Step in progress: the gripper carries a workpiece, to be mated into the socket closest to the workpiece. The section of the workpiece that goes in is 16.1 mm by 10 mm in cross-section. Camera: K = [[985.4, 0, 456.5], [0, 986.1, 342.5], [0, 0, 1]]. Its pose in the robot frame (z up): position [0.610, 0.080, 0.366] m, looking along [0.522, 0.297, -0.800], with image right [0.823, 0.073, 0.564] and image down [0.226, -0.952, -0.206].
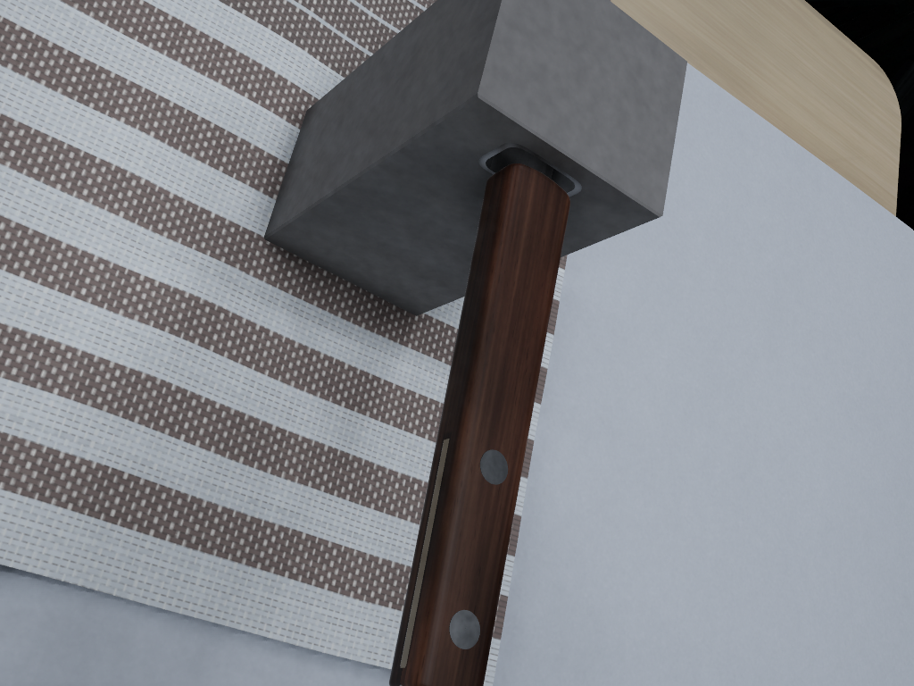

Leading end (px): (530, 182)
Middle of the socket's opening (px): (530, 174)
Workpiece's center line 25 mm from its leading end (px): (510, 290)
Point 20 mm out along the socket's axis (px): (511, 261)
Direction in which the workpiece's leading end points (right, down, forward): [0.19, -0.88, 0.45]
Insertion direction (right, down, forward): [0.22, -0.90, 0.38]
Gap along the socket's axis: 3.3 mm
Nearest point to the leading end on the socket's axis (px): (527, 188)
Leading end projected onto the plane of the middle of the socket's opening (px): (533, 168)
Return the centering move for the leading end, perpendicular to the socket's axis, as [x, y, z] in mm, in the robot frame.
[1.0, -0.2, -2.3]
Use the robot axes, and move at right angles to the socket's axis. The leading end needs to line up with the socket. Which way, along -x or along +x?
+x
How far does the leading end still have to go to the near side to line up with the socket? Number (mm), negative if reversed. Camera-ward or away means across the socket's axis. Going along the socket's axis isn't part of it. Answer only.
-2.5
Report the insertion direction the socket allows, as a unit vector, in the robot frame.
[0.18, 0.98, 0.00]
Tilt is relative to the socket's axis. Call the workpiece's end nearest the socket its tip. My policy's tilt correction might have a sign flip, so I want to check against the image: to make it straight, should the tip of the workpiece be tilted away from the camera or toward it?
The tip should be tilted toward the camera.
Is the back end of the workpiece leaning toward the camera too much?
Yes
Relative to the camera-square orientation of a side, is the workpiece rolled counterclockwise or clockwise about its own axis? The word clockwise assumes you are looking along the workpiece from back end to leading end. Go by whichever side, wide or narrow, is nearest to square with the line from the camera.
Clockwise
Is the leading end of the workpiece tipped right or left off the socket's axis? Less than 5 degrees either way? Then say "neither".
neither
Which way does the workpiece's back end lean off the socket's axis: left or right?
Right
